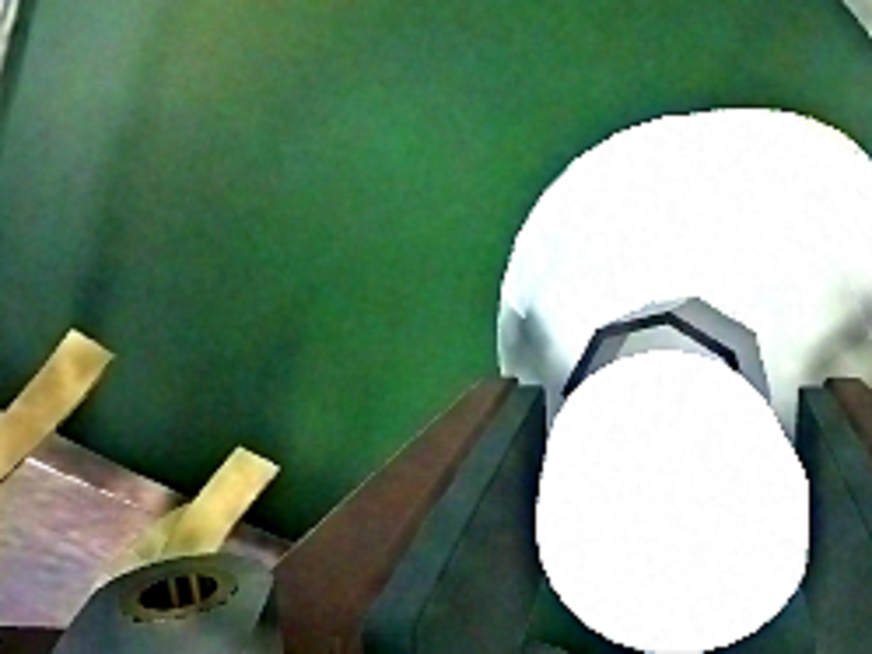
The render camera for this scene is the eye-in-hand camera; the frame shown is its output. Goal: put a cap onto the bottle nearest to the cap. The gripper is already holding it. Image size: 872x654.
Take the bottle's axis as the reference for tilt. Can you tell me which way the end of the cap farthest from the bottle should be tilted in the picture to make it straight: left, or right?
Left
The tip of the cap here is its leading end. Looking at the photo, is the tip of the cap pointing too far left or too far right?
It's pointing too far left.
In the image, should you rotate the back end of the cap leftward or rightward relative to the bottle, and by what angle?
Leftward, 14°
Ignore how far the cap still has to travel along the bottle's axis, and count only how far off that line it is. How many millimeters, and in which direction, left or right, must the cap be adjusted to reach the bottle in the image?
2 mm, left
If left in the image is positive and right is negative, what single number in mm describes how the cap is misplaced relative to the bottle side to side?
-2 mm
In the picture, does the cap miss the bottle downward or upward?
It misses downward in the picture.
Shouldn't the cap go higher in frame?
Yes
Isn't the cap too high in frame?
No
